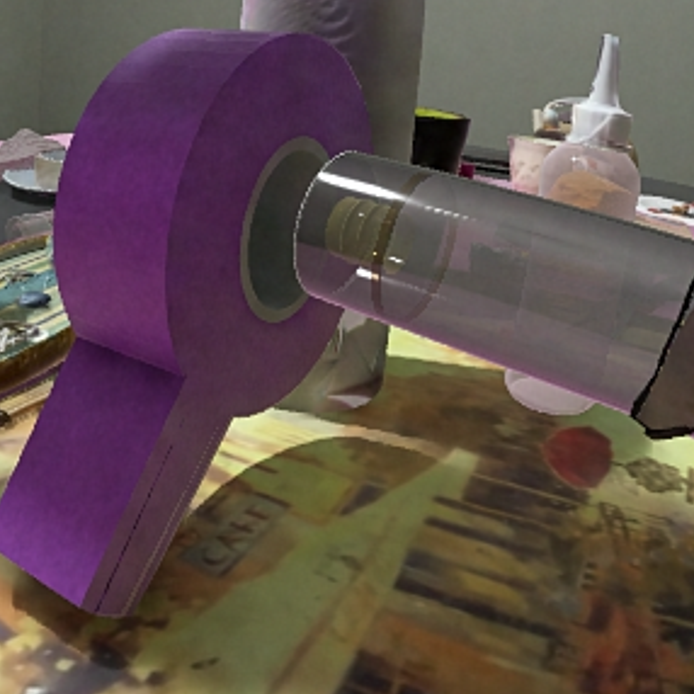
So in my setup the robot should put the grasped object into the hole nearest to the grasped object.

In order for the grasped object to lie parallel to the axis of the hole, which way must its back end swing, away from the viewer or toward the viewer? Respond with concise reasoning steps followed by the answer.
If it were straight, the grasped object would be seen about 65° from end-on
It's seen about 59° from end-on
Its back end leans 65 - 59 = 6° toward the viewer, so its leading end points away from the viewer
So: Away
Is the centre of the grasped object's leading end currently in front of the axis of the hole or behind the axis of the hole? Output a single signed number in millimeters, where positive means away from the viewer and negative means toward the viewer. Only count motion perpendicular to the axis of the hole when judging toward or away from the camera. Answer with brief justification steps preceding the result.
Leading end at (340, 225), hole at (293, 230)
Gap along the axis ≈ 6.3 mm
Pushed straight in, it lands at (320, 221)
Its miss has a component of 24.3 px away from the viewer
Scale that way ≈ 1.67 px/mm
Offset = 24.3 / 1.67 = 14.6 mm
So: 14.6
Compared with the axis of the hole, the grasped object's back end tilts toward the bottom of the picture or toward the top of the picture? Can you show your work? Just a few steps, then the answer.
Leading end at (340, 225)
50 mm back along its center line: (505, 276)
If it were straight, that would be at (514, 263)
The difference has a component of 14.6 px toward the bottom of the picture
At about 4.03 px/mm, that's 14.6 / 4.03 = 3.6 mm
Its back end leans asin(3.6 / 50) = 4° that way, so its leading end points toward the top of the picture
So: Down
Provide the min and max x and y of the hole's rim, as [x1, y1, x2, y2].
[248, 149, 331, 310]
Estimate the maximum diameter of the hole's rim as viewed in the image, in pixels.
163 px
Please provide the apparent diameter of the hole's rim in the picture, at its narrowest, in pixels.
78 px
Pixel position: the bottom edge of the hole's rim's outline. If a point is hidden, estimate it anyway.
(276, 310)
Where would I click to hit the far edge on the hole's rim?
(327, 237)
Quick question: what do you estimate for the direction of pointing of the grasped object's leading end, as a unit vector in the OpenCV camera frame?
[-0.75, -0.28, 0.59]
